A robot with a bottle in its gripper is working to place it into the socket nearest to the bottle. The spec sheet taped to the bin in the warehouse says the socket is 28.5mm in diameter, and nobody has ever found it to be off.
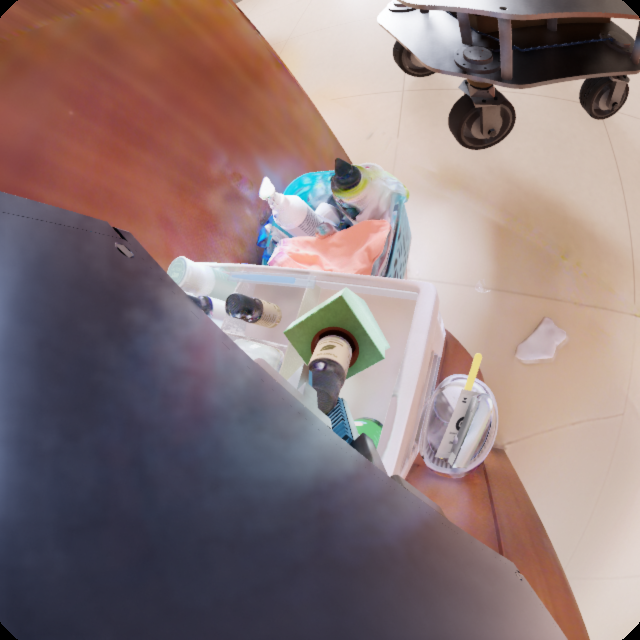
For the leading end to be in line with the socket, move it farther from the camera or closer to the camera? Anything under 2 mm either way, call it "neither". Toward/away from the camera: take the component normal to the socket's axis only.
neither
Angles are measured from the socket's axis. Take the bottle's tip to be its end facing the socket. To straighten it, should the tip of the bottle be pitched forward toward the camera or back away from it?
The tip should be pitched back away from the camera.
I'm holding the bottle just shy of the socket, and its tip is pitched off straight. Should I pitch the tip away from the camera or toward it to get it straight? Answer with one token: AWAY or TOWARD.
AWAY
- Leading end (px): [334, 350]
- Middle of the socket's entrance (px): [334, 349]
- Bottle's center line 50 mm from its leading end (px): [318, 394]
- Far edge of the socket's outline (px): [327, 367]
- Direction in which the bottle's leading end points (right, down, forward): [0.20, -0.36, 0.91]
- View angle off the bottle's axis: 28.8 degrees
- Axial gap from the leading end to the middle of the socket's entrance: 3.1 mm
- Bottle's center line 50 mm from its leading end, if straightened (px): [319, 388]
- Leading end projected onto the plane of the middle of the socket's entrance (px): [334, 349]
